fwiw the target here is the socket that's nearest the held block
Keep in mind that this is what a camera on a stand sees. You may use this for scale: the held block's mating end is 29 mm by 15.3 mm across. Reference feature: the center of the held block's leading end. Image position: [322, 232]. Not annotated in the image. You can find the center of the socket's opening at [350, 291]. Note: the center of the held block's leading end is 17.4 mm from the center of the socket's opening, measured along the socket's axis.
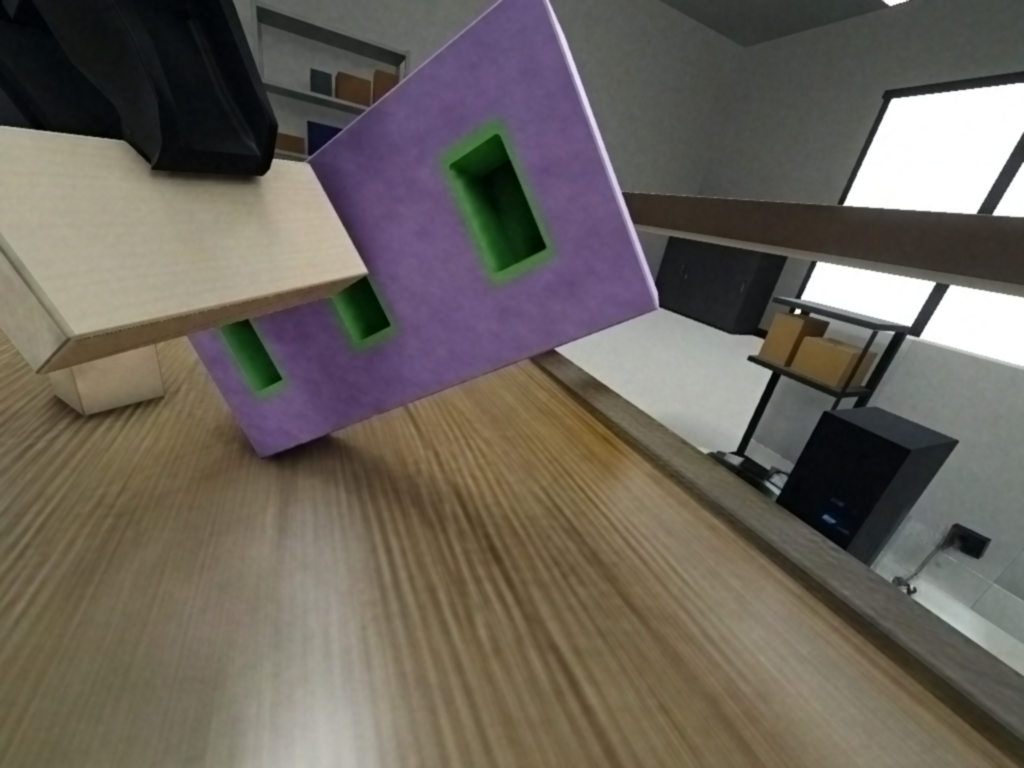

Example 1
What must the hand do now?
Swing the held block's back end 4° toward the top of the picture, pivoting on its leading end. Move the held block 16.5 mm toward the bottom of the picture and 9.6 mm further from the camera. Then slide it straight in.
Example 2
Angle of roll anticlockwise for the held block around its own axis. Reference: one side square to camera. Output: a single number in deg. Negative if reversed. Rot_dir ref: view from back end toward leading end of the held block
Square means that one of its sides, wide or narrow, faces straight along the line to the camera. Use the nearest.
23
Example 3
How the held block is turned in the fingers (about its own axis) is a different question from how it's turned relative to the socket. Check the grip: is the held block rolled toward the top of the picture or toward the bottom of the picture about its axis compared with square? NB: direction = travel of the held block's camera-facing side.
down
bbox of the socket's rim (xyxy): [310, 234, 391, 343]
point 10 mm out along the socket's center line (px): [327, 295]
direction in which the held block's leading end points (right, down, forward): [0.33, -0.38, 0.86]
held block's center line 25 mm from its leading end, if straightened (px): [232, 231]
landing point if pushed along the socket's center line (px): [365, 233]
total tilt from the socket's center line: 4°
